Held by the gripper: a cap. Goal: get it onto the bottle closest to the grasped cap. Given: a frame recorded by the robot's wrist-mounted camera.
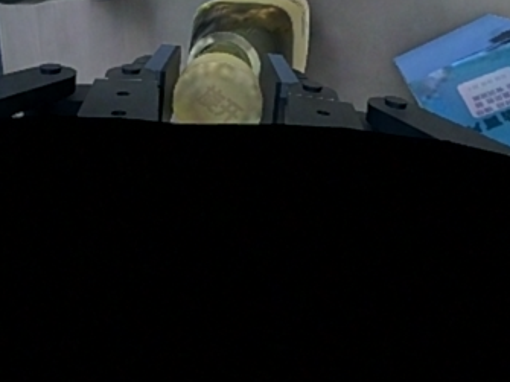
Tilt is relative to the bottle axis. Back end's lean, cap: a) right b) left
a
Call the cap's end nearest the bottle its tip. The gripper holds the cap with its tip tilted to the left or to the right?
The tip is tilted to the left.
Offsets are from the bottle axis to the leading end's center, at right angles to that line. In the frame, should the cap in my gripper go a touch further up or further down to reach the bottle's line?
down
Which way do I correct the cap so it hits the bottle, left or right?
left
